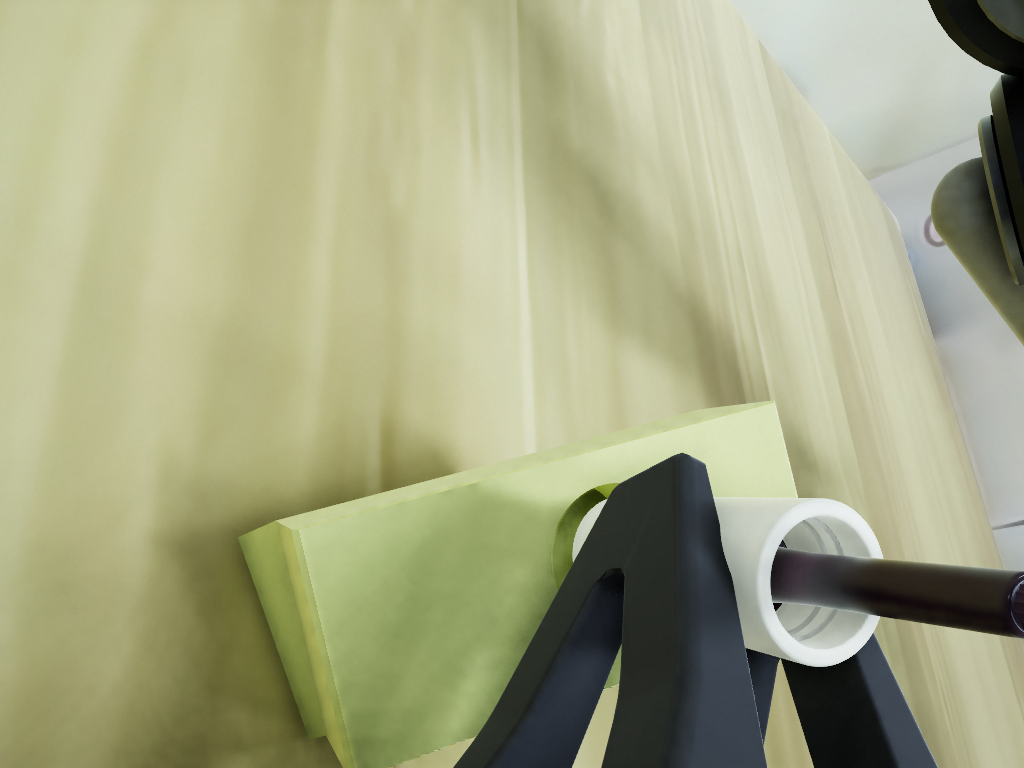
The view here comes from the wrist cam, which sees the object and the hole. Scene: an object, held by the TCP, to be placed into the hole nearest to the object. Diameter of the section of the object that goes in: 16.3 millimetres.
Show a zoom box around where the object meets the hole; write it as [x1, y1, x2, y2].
[390, 268, 890, 768]
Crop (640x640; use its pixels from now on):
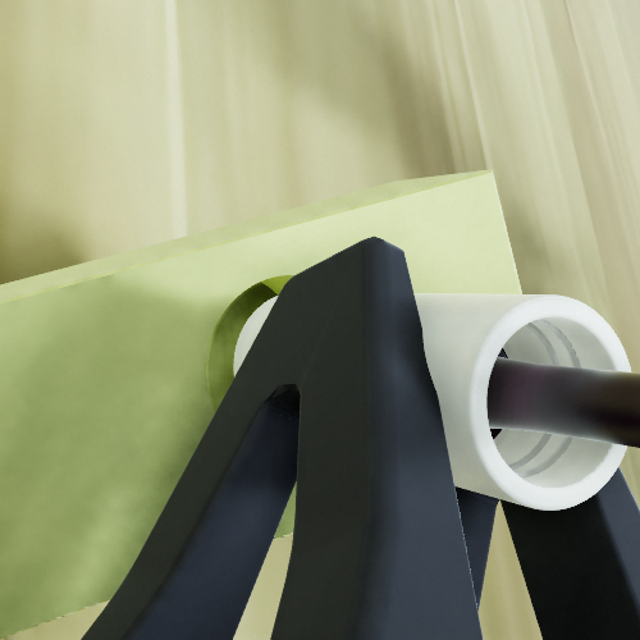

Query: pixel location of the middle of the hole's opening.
(292, 367)

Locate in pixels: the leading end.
(296, 364)

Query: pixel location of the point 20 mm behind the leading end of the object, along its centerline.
(403, 379)

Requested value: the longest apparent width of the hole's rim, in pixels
187

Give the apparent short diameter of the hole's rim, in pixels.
168

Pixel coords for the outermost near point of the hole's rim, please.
(207, 351)

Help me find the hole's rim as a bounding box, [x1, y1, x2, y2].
[206, 275, 375, 462]

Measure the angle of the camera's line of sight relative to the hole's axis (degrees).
25

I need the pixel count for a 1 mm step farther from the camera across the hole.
8.3

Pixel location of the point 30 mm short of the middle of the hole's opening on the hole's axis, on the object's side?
(437, 395)

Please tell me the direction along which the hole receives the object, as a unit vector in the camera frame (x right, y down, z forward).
[-0.32, 0.09, 0.94]

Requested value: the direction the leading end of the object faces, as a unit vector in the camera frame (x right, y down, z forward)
[-0.40, 0.09, 0.91]

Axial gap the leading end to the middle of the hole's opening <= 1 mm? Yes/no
yes

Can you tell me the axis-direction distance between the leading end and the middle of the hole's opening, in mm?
1.0

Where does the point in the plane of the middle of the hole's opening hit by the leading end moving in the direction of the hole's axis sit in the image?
(292, 363)

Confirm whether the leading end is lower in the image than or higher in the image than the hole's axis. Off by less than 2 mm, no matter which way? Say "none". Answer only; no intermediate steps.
none

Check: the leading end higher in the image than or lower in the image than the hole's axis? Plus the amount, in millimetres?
0.4 mm higher

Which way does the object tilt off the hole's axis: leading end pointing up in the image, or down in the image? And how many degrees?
1 degree down

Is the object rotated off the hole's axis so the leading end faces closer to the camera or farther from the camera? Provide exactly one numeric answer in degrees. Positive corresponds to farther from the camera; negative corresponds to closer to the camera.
-5

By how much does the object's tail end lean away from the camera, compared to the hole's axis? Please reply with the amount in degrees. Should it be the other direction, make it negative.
5

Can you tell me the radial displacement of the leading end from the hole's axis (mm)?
0.5
